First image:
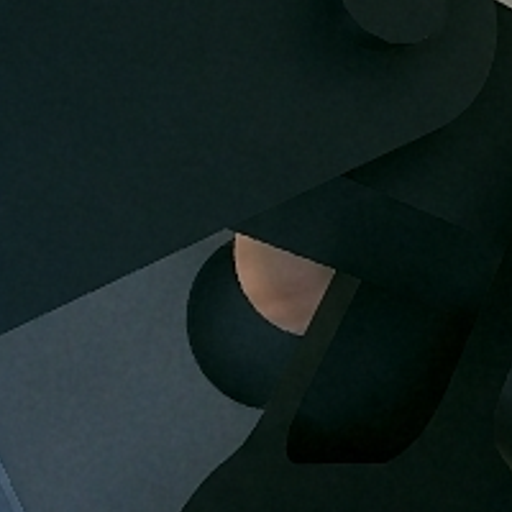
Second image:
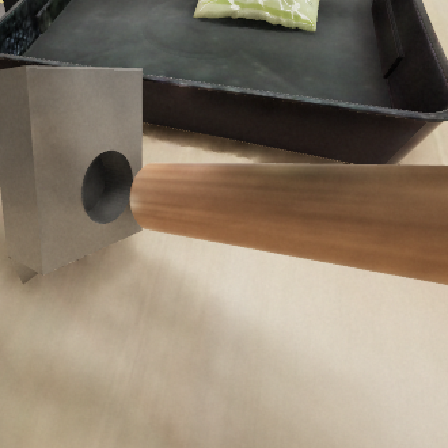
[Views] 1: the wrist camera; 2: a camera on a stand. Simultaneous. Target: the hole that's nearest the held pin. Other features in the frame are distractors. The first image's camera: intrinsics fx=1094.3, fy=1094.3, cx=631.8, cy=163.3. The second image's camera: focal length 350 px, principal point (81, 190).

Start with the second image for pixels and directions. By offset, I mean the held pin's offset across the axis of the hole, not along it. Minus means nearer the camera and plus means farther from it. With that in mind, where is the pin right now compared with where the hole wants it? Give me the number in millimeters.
+8.7 mm
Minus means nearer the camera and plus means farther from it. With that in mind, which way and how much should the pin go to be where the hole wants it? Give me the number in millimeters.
-8.7 mm
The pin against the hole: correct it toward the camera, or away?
toward the camera
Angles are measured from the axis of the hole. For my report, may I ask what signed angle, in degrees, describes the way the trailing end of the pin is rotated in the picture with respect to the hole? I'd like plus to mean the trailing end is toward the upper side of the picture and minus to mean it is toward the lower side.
+5°
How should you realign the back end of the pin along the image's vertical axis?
Tilt it down
